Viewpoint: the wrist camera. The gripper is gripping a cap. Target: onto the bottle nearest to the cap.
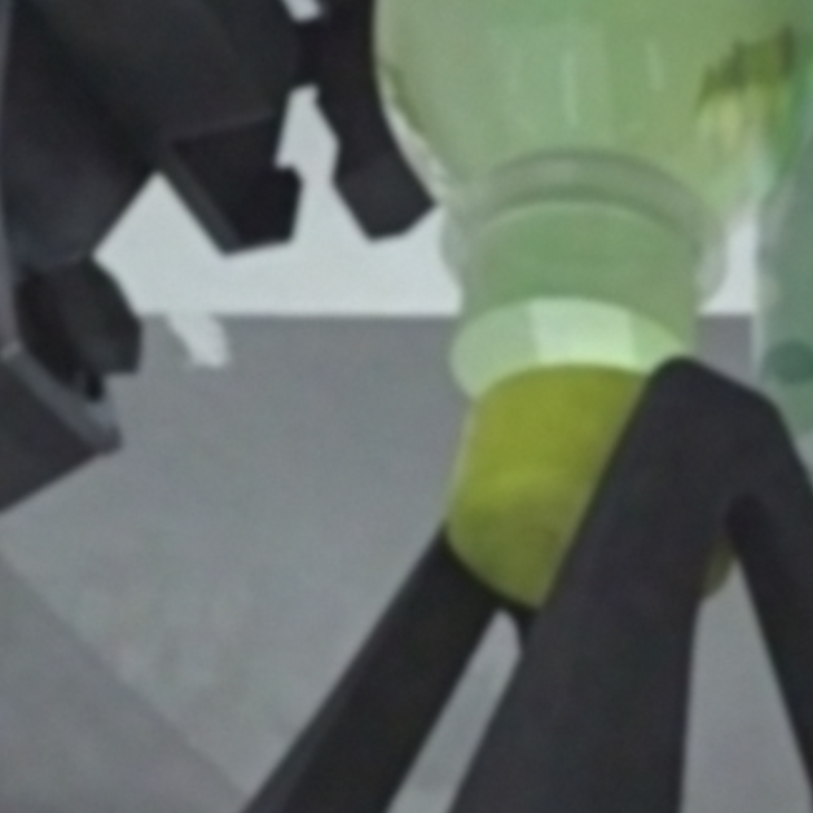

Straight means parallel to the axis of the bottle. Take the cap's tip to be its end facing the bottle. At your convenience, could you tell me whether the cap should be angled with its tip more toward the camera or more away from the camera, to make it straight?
Toward

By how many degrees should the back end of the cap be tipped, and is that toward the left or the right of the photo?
5°, toward the right.

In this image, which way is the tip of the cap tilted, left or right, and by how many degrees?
Right, 5 degrees

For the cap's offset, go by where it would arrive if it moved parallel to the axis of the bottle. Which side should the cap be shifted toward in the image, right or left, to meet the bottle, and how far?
Left, 4.4 mm

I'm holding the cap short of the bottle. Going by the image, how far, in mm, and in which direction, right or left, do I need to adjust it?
4.4 mm, left

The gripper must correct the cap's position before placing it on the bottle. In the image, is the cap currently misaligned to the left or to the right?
To the right

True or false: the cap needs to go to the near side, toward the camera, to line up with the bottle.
True

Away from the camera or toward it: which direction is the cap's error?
Away from the camera.

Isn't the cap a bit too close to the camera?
No
